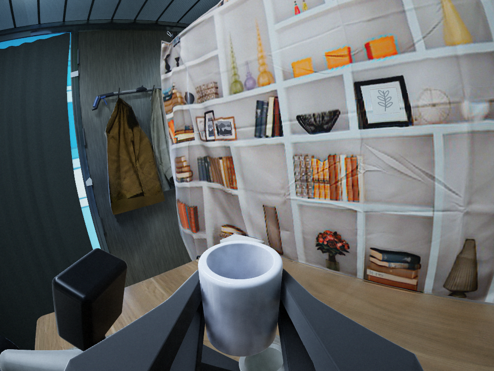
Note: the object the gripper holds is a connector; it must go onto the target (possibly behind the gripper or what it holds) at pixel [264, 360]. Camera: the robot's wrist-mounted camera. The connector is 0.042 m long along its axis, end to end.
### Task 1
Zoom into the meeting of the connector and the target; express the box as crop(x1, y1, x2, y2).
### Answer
crop(210, 201, 380, 371)
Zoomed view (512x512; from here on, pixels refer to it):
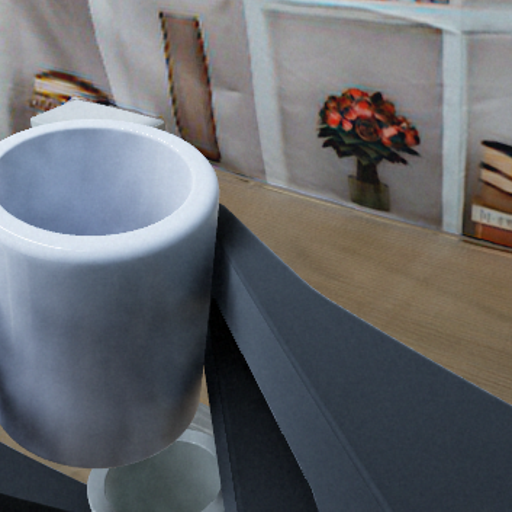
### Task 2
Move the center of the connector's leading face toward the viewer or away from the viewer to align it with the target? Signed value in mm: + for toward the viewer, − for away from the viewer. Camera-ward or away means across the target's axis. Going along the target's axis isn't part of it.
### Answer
5.5
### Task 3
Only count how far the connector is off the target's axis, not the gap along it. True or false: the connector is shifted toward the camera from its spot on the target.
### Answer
False
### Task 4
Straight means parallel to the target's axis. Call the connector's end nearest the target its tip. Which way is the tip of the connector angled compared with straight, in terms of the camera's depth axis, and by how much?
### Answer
Away from the camera, 7°
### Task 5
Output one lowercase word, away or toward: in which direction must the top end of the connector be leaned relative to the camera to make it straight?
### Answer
away
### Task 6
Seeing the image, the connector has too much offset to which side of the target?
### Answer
The left
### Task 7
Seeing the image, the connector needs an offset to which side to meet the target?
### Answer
The right
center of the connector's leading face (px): (95, 390)
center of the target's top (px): (163, 479)
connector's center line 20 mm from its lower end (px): (93, 301)
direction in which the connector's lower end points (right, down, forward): [0.00, 0.96, 0.27]
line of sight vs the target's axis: 41°
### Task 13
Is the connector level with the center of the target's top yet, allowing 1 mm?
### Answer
no
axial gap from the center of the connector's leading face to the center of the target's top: 19.0 mm
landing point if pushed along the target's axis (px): (113, 466)
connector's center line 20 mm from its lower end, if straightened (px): (73, 293)
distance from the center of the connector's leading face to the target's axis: 9.5 mm
